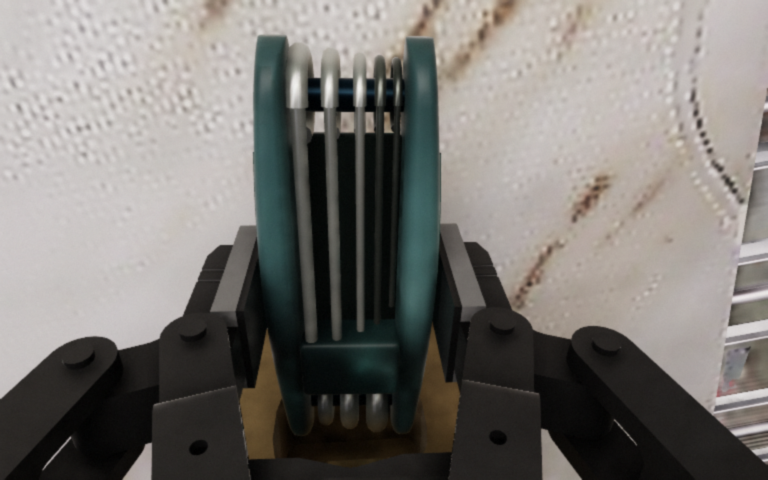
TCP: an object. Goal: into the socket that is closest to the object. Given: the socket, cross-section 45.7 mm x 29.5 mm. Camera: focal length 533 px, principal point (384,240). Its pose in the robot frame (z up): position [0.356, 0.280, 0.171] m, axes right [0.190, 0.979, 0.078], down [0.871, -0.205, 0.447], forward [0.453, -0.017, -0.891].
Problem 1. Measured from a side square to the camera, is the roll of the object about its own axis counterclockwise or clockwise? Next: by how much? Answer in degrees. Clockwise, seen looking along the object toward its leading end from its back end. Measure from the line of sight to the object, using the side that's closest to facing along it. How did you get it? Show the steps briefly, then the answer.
Across its leading end, its midline runs from (295,420) to (408,419)
Square to the camera, that would run from (295,422) to (408,417)
So it's rolled about 1° clockwise
Answer: 1° clockwise
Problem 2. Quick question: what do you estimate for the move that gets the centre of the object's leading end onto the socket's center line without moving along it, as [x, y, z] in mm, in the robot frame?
[-0.1, -0.6, -0.3]
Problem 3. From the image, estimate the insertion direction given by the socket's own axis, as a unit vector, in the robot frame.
[0.98, -0.19, 0.00]
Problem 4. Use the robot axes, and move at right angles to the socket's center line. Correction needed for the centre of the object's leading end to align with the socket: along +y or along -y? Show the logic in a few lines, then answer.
Move right ≈ -0.6 mm, along [0.19, 0.98, -0.01]
Move farther from the camera ≈ 0.3 mm, along [0.00, -0.01, -1.00]
y: -0.6 × 0.98 + 0.3 × -0.01 = -0.6 mm
Answer: -y
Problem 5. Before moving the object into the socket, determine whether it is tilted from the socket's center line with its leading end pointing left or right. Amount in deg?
1° left
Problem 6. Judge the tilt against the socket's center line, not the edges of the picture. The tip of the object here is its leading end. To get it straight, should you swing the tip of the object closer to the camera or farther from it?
closer
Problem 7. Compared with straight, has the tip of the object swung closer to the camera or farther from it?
farther
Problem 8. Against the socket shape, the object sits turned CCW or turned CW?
CW
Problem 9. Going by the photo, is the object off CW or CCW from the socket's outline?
It's off 2° CW.
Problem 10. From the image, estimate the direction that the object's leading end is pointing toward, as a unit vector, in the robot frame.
[0.98, -0.20, -0.09]
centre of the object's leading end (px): (352,419)
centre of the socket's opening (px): (350,420)
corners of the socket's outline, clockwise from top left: (279,390), (418,383), (432,454), (268,465)
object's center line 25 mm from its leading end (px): (351,359)
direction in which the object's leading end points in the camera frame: [-0.02, 0.85, 0.52]
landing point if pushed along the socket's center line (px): (352,421)
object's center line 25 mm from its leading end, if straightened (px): (349,354)
